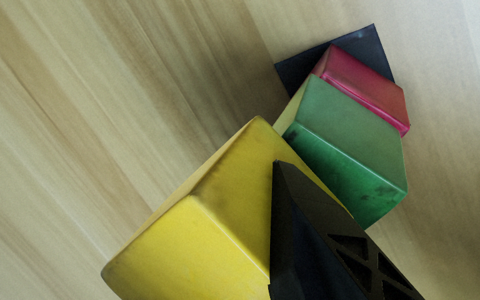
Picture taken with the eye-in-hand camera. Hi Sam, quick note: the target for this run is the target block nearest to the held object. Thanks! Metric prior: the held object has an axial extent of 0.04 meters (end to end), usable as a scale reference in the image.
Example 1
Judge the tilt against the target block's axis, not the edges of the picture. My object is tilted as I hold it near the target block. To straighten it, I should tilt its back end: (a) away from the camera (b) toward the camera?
a
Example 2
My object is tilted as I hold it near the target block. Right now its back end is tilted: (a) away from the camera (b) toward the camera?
b
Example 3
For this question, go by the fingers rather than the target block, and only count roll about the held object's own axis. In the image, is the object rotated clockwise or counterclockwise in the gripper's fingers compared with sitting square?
clockwise
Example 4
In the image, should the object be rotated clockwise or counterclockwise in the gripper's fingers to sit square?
counterclockwise
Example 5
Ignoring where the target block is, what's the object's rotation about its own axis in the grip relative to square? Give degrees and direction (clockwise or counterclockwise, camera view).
2.4° clockwise
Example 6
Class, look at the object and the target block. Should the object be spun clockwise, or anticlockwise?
anticlockwise
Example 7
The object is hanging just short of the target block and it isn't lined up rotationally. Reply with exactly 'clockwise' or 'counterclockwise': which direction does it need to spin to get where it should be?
counterclockwise
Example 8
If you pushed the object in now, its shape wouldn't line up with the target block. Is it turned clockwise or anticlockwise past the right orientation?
It's turned clockwise past it.
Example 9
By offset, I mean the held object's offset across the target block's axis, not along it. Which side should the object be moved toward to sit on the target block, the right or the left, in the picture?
right
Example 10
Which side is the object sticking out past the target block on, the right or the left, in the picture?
left
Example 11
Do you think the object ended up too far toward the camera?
Yes
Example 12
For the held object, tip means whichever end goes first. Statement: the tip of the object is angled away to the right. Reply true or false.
true
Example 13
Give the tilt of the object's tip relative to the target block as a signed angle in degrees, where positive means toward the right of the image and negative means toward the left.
+3.8°
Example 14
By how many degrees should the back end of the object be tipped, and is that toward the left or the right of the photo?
3.8°, toward the right.
